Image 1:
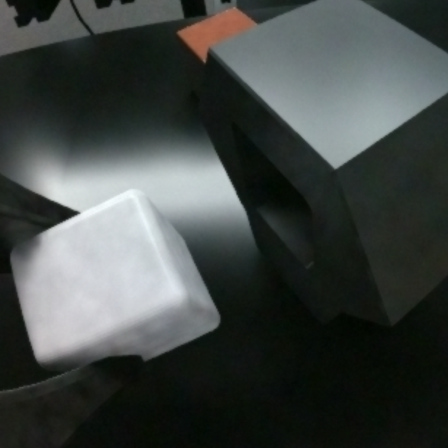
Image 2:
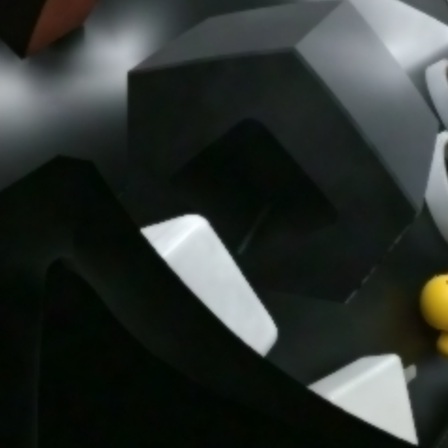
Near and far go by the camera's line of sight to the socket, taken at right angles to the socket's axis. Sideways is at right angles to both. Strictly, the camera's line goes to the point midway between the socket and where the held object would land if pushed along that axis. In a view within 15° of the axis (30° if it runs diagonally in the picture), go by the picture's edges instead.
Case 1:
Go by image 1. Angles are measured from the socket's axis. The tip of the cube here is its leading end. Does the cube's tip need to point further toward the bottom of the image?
No

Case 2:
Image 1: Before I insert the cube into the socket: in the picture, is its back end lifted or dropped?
Lifted

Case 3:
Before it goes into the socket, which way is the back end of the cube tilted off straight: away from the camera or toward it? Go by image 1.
The back end is tilted 7° away from the camera.

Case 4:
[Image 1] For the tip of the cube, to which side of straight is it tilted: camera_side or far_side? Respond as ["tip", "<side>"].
["tip", "camera_side"]

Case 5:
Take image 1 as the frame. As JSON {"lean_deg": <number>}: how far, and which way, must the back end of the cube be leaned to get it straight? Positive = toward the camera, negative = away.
{"lean_deg": 7}
